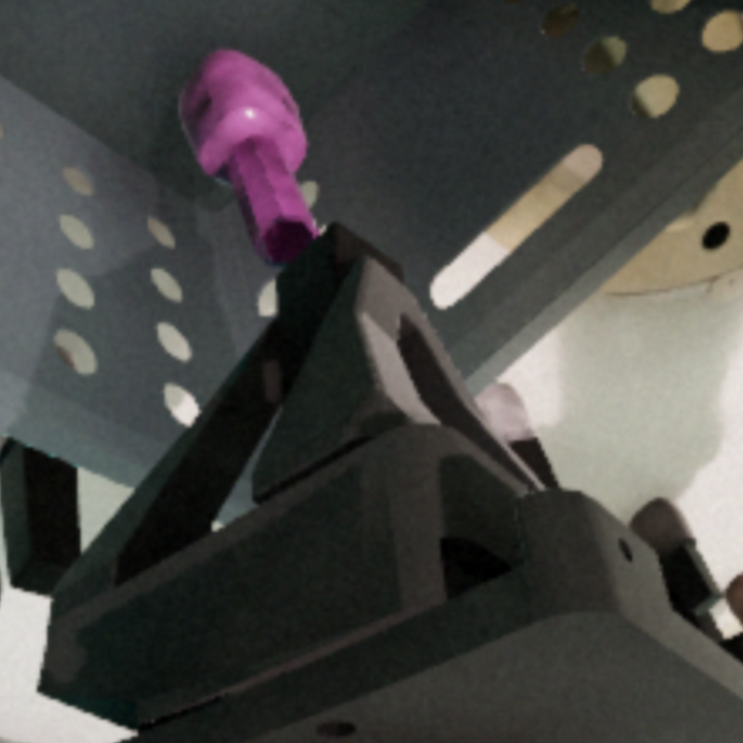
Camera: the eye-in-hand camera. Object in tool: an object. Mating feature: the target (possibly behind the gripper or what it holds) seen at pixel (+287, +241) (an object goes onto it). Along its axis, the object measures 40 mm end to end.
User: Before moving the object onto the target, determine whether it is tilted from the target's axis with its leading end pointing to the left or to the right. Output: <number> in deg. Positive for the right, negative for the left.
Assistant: 13
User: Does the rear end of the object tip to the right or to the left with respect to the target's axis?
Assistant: Left
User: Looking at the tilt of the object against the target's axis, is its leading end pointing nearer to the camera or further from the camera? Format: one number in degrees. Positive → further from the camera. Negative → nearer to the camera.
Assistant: 4
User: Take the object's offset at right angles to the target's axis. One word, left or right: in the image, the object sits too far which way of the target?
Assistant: right
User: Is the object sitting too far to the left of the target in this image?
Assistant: No
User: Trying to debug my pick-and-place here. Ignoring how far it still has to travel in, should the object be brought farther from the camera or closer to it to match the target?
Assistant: Farther
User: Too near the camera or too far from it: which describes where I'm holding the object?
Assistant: Too near the camera.
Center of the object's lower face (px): [339, 274]
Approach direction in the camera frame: [-0.35, -0.63, 0.69]
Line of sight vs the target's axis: 37 deg
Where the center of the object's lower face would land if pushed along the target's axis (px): [315, 221]
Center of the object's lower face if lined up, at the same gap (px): [308, 296]
